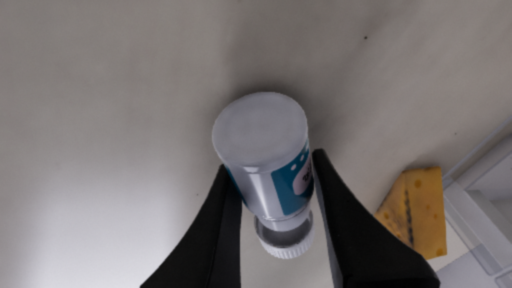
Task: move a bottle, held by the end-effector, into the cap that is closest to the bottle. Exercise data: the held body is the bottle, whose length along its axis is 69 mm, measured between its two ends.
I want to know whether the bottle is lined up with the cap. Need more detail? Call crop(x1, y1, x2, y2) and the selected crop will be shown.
crop(190, 68, 410, 288)
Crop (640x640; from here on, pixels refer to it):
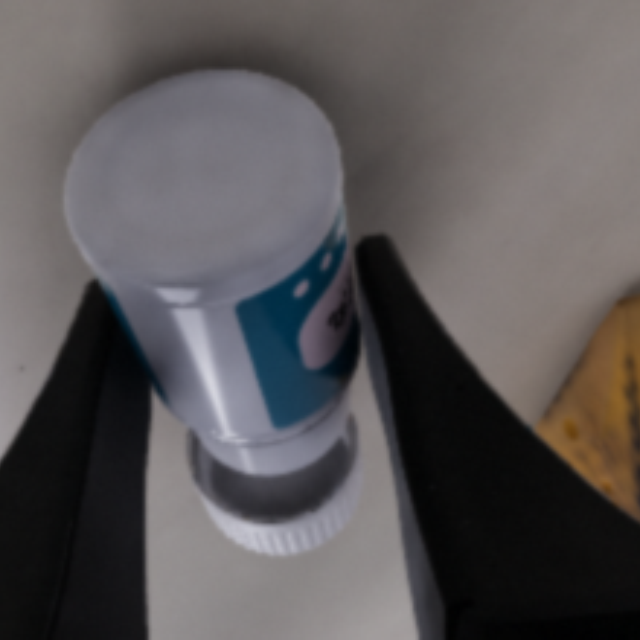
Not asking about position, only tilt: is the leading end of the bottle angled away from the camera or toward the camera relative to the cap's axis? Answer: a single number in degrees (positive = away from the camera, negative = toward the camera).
1
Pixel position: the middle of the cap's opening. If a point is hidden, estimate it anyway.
(270, 438)
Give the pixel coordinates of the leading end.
(269, 397)
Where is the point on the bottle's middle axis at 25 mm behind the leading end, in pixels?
(248, 329)
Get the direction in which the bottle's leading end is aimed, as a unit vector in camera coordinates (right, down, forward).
[0.21, 0.61, 0.76]
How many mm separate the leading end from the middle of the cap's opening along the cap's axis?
17.0 mm
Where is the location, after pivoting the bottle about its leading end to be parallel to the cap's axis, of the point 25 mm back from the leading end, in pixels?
(248, 327)
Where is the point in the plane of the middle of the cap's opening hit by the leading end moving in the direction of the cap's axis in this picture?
(280, 436)
